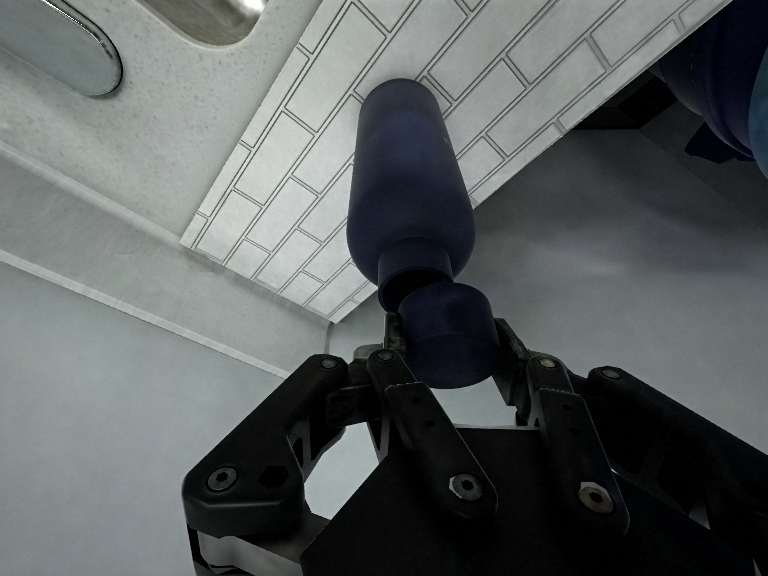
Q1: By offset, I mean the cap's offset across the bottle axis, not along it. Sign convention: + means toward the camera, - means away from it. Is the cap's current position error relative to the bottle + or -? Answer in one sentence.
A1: The error is -.

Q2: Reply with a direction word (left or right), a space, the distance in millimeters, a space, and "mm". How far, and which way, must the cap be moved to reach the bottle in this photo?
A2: left 11.2 mm

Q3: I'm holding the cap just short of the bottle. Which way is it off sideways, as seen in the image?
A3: Right.

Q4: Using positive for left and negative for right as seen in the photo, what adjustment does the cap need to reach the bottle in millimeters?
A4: +11.2 mm

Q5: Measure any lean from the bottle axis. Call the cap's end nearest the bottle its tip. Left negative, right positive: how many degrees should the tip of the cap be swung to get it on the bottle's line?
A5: -2°

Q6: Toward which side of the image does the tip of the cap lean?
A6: Right
